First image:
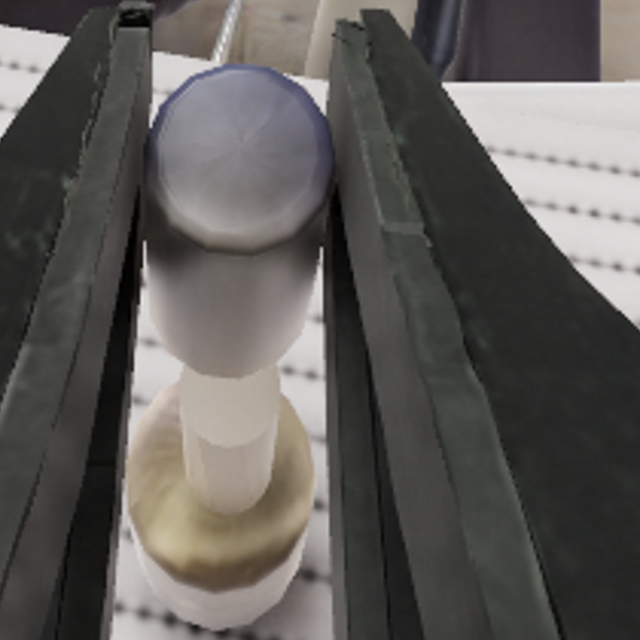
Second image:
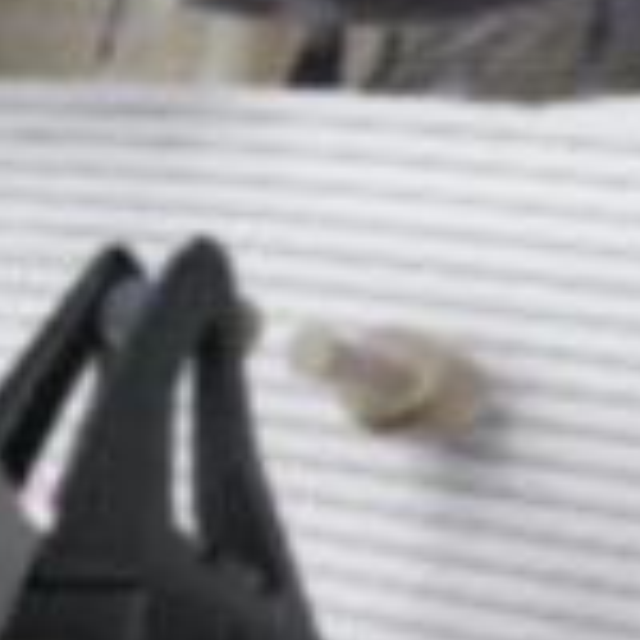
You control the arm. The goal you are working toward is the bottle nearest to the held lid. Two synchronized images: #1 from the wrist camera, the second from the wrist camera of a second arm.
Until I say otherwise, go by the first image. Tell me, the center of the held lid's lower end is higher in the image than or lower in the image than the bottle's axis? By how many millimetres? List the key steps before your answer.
Leading end at [229, 290], bottle at [230, 387]
Gap along the axis ≈ 31.9 mm
Pushed straight on, it lands at [228, 389]
Its miss has a component of 2.7 px toward the bottom of the picture
Scale that way ≈ 9.75 px/mm
Offset = 2.7 / 9.75 = 0.3 mm
So: 0.3 mm lower
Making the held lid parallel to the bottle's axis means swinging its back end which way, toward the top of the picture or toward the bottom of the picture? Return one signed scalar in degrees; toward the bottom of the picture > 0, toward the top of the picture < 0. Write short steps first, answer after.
Leading end at [229, 290]
30 mm back along its center line: [237, 188]
If it were straight, that would be at [230, 153]
The difference has a component of 34.5 px toward the bottom of the picture
At about 12.8 px/mm, that's 34.5 / 12.8 = 2.7 mm
Its back end leans asin(2.7 / 30) = 5° that way, so its leading end points toward the top of the picture
So: -5
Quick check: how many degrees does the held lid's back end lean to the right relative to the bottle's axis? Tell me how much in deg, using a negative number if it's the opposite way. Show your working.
Leading end at [229, 290]
30 mm back along its center line: [237, 188]
If it were straight, that would be at [230, 153]
The difference has a component of 7.5 px to the right
At about 12.92 px/mm, that's 7.5 / 12.92 = 0.6 mm
Its back end leans asin(0.6 / 30) = 1° that way, so its leading end points to the left
So: +1
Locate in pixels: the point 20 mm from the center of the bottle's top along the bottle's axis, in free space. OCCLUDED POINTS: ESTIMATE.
[230, 328]
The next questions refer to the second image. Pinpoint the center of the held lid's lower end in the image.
[232, 329]
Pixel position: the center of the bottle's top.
[308, 352]
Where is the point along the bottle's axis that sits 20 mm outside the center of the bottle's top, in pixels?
[262, 337]
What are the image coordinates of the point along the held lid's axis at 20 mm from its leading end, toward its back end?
[180, 321]
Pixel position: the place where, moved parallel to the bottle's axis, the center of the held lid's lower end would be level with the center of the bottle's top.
[307, 353]
